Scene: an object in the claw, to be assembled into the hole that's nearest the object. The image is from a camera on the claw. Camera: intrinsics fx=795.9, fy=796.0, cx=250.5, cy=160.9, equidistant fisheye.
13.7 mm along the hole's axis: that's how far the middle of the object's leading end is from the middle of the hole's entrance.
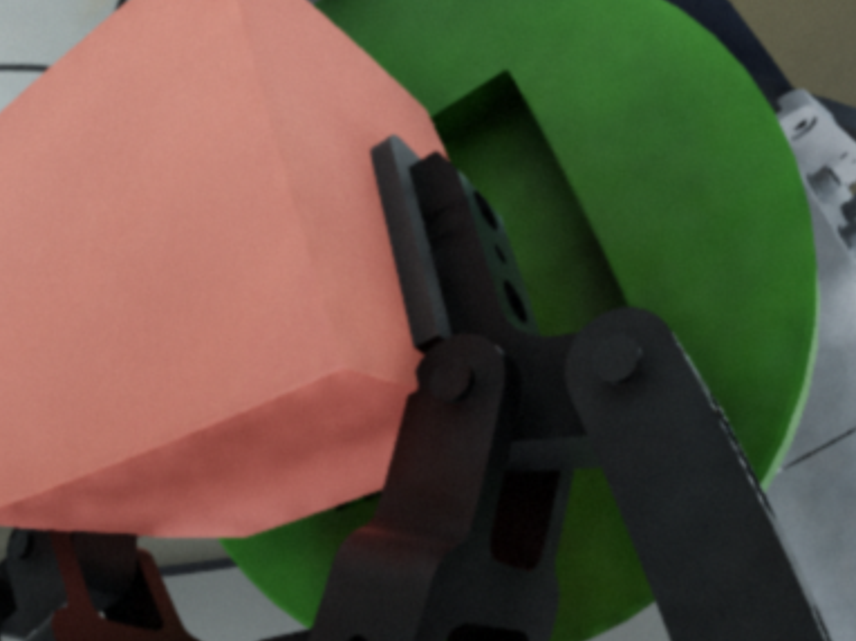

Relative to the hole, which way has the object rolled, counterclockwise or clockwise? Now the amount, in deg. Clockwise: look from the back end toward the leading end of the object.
clockwise, 1.0 deg
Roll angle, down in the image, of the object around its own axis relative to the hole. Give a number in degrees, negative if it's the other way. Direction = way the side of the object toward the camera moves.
1.0
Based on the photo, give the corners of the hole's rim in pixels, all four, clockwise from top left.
[263, 226], [508, 65], [656, 369], [336, 512]
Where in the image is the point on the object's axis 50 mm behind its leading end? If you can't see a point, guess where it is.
[168, 263]
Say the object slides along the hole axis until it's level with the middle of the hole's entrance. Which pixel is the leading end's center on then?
[376, 337]
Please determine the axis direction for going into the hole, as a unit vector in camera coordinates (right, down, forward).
[0.64, 0.34, 0.68]
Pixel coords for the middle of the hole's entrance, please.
[429, 288]
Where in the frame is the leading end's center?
[341, 325]
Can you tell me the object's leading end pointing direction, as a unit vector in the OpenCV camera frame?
[0.62, 0.35, 0.70]
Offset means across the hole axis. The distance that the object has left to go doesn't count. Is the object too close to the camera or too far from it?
Too far
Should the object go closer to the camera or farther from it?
Closer
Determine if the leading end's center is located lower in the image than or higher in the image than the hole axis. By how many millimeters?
lower, 14 mm
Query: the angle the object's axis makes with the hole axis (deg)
1.6 deg
